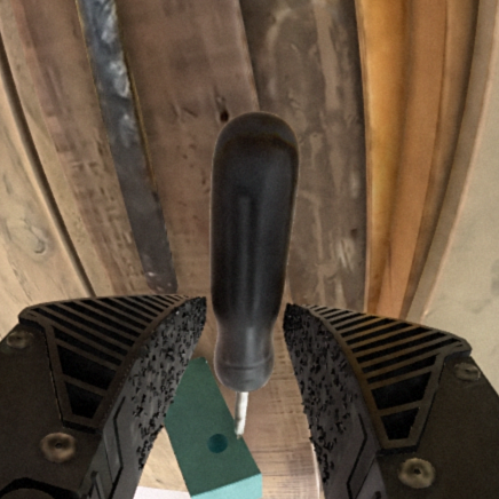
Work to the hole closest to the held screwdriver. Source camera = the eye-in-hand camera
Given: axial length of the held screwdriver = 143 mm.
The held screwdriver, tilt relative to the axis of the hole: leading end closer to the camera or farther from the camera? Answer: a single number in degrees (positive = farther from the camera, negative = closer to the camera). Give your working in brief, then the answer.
If it were straight, the held screwdriver would be seen about 27° from end-on
It's seen about 25° from end-on
Its tail end leans 27 - 25 = 2° closer to the camera, so its leading end points farther from the camera
Answer: +2

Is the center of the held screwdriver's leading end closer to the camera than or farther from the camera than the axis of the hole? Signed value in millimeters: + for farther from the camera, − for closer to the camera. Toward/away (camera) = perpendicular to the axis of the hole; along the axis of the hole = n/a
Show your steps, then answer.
Leading end at x=238, y=438, hole at x=217, y=443
Gap along the axis ≈ 0.8 mm
Pushed straight in, it lands at x=238, y=439
Its miss has a component of 1.2 px farther from the camera
Scale that way ≈ 1.94 px/mm
Offset = 1.2 / 1.94 = 0.6 mm
Answer: +0.6

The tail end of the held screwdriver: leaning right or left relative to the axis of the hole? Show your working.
Leading end at x=238, y=438
50 mm back along its center line: x=244, y=378
If it were straight, that would be at x=230, y=375
The difference has a component of 12.8 px right
At about 2.96 px/mm, that's 12.8 / 2.96 = 4.3 mm
Its tail end leans asin(4.3 / 50) = 5° that way, so its leading end points left
Answer: Right

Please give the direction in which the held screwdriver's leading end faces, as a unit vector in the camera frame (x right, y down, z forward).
[-0.03, 0.91, 0.41]

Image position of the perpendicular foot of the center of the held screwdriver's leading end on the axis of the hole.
x=217, y=442
